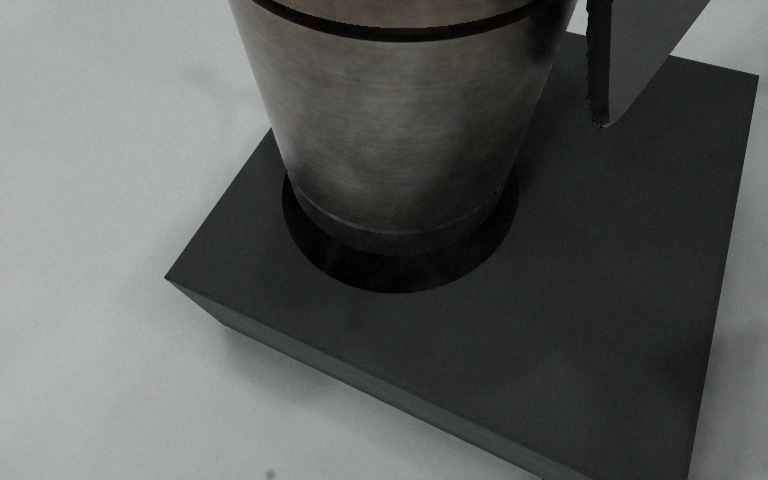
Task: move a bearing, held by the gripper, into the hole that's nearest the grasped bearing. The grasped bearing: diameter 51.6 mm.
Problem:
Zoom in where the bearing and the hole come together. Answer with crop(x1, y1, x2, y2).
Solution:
crop(180, 0, 640, 460)
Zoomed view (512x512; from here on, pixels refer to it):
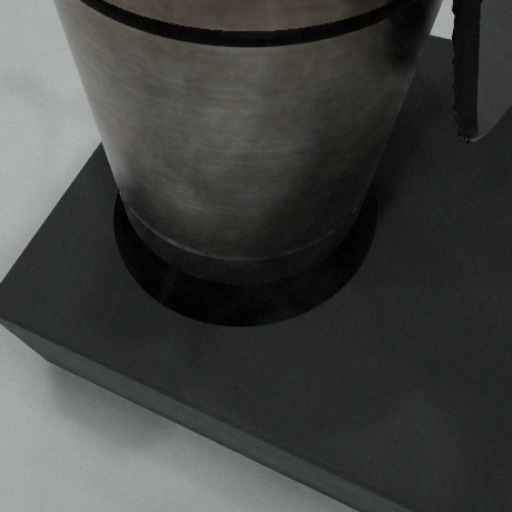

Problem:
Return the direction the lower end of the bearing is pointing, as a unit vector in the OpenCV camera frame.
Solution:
[0.01, 0.44, 0.90]

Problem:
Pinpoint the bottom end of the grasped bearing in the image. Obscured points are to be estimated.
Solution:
(242, 176)

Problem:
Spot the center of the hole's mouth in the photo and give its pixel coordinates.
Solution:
(242, 203)

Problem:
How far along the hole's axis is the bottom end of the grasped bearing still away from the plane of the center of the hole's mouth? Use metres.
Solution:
0.0032 m

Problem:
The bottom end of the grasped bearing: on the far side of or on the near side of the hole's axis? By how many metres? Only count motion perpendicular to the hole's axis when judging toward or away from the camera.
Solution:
Far side, 0.0048 m

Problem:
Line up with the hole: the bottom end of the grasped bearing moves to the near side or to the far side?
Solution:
Near side

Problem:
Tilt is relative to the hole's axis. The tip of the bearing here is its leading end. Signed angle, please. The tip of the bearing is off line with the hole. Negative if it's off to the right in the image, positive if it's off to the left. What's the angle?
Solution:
4°

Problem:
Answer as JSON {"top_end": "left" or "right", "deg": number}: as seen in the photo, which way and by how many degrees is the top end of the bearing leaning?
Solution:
{"top_end": "right", "deg": 4}

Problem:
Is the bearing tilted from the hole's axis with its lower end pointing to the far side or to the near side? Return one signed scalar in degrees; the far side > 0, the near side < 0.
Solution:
2

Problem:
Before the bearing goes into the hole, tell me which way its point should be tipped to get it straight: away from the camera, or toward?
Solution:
Toward

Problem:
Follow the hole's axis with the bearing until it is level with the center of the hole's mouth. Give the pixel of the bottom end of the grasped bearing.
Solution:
(242, 185)

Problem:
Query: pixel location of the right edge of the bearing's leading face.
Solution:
(361, 169)
